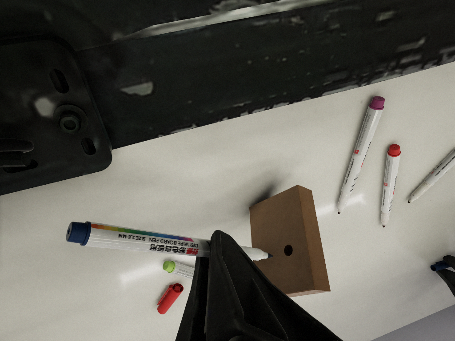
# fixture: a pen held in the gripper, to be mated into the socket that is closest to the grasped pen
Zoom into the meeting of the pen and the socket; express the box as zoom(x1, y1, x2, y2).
zoom(220, 210, 320, 310)
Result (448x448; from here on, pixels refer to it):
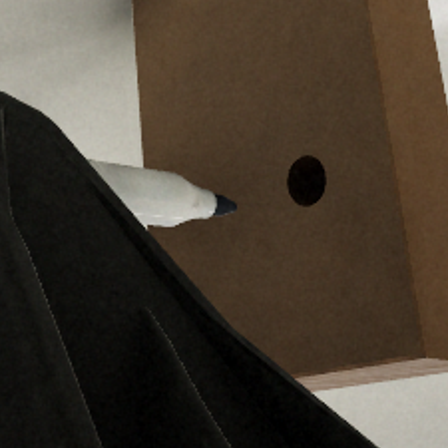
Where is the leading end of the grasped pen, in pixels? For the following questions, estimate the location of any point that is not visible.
(235, 207)
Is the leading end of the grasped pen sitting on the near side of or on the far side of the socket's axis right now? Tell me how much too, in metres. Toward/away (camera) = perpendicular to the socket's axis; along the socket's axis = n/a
Far side, 0.001 m
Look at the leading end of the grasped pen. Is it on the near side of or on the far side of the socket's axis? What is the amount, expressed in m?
Far side, 0.001 m
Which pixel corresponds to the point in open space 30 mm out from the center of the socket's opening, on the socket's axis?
(177, 153)
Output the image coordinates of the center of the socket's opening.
(306, 180)
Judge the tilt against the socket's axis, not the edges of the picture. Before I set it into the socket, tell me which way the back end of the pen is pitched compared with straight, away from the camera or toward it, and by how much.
Toward the camera by 3°
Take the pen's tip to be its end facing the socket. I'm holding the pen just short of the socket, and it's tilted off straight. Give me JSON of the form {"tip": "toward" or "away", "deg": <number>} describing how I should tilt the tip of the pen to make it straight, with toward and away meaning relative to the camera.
{"tip": "toward", "deg": 3}
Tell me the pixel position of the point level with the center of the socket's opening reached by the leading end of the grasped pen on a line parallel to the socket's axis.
(294, 218)
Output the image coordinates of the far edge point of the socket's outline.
(287, 177)
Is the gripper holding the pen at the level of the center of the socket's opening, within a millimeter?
No
